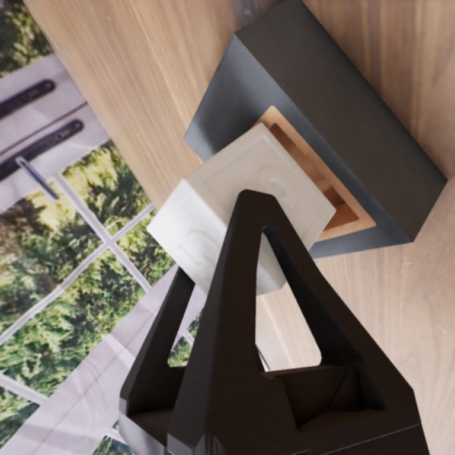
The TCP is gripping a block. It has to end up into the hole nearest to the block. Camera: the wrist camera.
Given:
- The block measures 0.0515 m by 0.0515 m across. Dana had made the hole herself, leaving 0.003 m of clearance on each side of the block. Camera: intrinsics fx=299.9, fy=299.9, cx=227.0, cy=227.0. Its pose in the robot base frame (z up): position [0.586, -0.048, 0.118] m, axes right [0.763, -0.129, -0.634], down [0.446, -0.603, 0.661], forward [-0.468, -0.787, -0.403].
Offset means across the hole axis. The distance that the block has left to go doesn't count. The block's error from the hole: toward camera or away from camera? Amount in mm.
Toward camera, 1.6 mm.
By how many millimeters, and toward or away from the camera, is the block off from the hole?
1.6 mm toward the camera.
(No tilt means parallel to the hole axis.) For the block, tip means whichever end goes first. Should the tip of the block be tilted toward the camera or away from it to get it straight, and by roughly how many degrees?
Toward the camera, 11°
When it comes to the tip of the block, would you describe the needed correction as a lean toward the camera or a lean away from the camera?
Toward
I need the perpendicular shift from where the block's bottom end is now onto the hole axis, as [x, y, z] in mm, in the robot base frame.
[4.9, -4.5, 0.0]
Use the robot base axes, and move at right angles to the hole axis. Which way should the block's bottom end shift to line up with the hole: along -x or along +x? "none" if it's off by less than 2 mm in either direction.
+x
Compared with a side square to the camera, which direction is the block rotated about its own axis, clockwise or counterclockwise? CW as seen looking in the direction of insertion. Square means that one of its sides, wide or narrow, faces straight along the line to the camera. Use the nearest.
clockwise
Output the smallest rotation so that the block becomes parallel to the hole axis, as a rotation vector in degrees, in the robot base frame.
[10, -4, 0]
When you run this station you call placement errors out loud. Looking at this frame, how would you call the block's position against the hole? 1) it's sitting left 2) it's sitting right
1
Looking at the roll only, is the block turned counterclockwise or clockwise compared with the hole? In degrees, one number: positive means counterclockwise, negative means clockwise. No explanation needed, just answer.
1
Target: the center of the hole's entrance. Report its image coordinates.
[283, 192]
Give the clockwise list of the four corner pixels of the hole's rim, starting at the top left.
[274, 120], [361, 219], [289, 241], [225, 171]
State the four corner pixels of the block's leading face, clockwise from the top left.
[262, 120], [338, 209], [270, 243], [212, 176]
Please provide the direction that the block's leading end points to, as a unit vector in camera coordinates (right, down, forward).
[0.59, -0.58, 0.57]
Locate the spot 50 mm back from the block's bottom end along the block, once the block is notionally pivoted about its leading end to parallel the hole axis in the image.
[200, 261]
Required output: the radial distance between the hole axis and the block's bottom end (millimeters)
6.6 mm
